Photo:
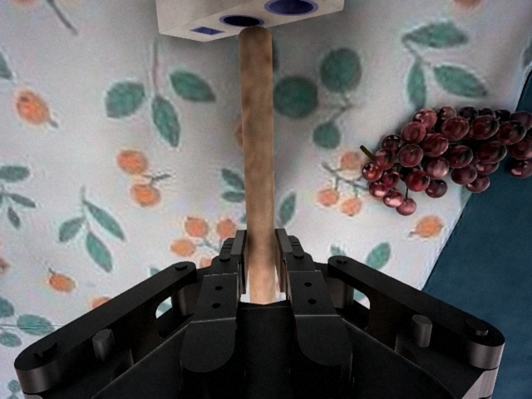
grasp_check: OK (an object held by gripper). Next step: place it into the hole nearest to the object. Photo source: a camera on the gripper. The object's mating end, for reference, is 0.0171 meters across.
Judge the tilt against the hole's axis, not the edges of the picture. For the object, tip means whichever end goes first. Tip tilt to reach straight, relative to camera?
8° toward the camera.

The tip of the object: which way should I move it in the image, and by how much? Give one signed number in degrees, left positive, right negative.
-3°

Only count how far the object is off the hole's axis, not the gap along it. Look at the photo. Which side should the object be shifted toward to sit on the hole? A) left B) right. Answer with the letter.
A
